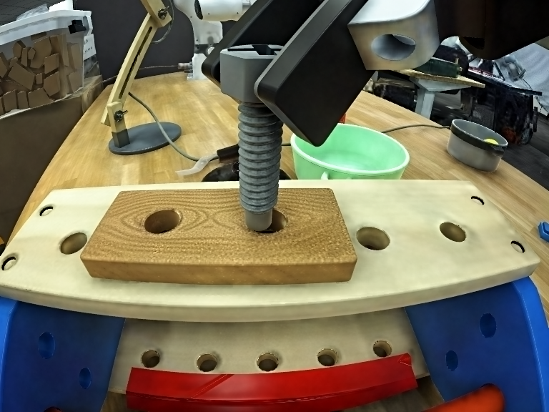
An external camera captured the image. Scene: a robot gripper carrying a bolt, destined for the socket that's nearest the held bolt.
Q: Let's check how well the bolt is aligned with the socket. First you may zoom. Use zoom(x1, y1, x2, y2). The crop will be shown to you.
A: zoom(150, 120, 310, 280)
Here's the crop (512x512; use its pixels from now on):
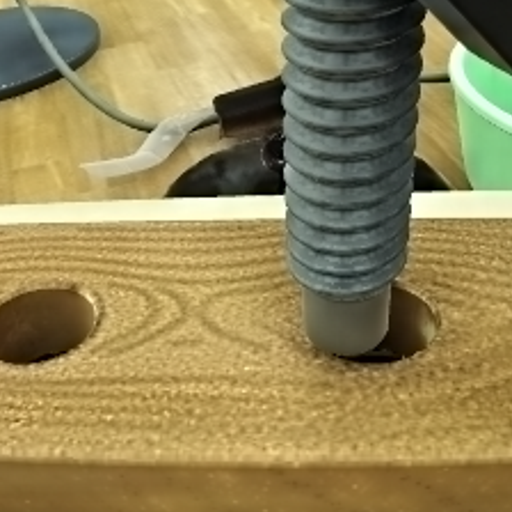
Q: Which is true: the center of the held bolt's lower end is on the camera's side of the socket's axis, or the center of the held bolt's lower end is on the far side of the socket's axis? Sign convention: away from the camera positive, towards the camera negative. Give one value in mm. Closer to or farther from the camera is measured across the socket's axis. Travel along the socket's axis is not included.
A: -4.0
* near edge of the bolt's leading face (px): [345, 358]
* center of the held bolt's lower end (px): [345, 327]
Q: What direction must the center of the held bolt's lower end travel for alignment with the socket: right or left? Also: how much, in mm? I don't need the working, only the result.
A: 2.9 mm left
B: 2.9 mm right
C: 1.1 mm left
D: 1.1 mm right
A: B
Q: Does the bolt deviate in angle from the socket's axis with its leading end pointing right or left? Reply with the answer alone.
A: left
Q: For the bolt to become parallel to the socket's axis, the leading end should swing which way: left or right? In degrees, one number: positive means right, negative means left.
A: 2
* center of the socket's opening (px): [373, 318]
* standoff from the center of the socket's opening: 2.0 mm
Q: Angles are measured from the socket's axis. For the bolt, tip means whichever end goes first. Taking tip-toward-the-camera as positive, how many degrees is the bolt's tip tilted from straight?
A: -5 degrees
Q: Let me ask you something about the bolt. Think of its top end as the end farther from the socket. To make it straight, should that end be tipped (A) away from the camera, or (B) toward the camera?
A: A
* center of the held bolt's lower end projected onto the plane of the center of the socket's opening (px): [345, 343]
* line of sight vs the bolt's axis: 46°
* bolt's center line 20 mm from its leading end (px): [349, 158]
